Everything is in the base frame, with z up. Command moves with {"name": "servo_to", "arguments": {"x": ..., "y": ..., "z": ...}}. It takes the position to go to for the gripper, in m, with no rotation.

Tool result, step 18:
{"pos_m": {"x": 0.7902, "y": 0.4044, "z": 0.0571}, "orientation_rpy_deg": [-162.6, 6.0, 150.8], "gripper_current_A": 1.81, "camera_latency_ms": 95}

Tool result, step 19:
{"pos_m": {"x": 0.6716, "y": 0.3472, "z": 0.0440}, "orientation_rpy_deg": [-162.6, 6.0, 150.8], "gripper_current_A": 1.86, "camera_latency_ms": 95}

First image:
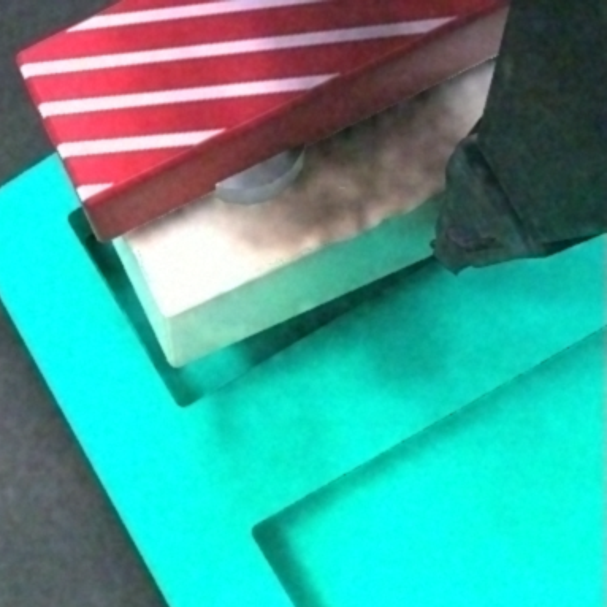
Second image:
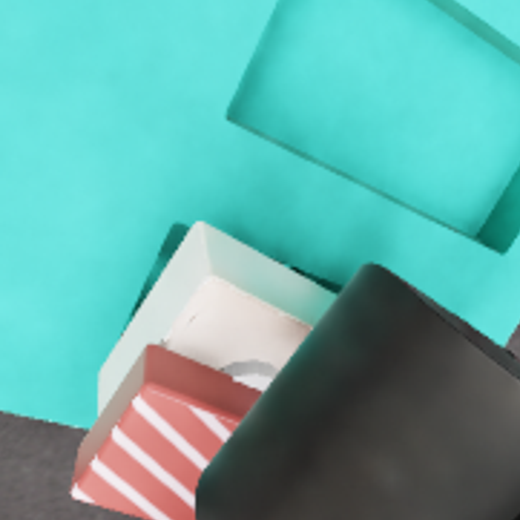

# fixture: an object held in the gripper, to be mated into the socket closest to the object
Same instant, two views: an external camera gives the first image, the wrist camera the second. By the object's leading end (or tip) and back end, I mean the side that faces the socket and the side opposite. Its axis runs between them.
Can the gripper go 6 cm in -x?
{"name": "servo_to", "arguments": {"x": 0.6116, "y": 0.3472, "z": 0.0440}}

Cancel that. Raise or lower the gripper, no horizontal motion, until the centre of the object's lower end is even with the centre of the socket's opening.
{"name": "servo_to", "arguments": {"x": 0.6716, "y": 0.3472, "z": 0.0320}}

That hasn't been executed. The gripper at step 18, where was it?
{"x": 0.7902, "y": 0.4044, "z": 0.0571}
